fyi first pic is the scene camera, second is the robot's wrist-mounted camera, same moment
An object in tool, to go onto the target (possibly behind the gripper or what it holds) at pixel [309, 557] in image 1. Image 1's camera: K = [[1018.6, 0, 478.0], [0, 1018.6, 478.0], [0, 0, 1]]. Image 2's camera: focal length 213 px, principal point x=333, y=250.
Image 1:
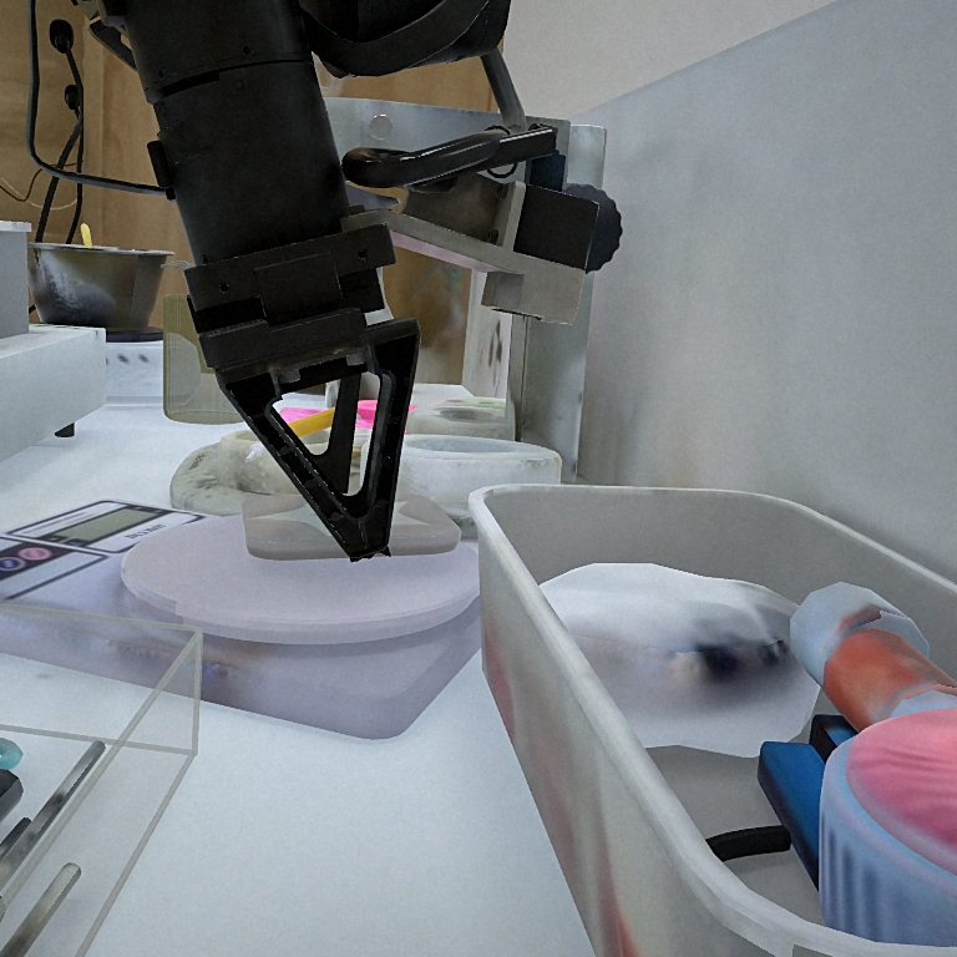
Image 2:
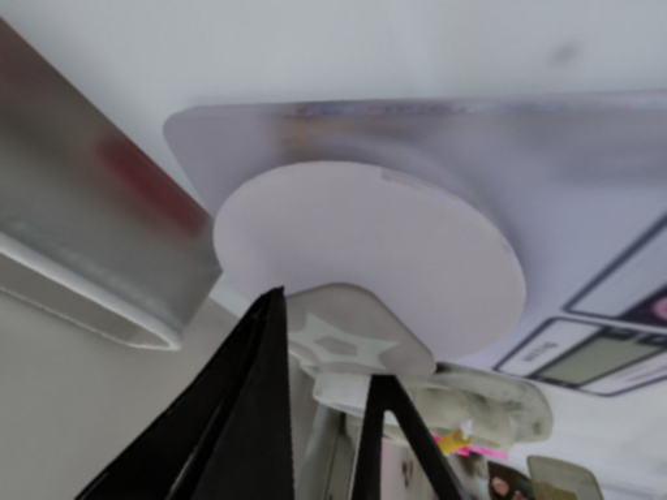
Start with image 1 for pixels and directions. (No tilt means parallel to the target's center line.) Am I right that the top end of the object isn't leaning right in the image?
Yes
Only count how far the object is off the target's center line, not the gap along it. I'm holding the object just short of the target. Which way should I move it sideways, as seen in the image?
Left.
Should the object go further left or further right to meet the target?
left
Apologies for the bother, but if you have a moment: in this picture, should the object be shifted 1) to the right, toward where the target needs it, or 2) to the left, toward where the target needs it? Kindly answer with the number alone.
2
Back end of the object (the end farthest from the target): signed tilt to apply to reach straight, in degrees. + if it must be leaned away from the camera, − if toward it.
-2.2°
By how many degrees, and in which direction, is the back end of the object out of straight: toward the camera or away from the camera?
2.2°, away from the camera
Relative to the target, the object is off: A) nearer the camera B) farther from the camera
B
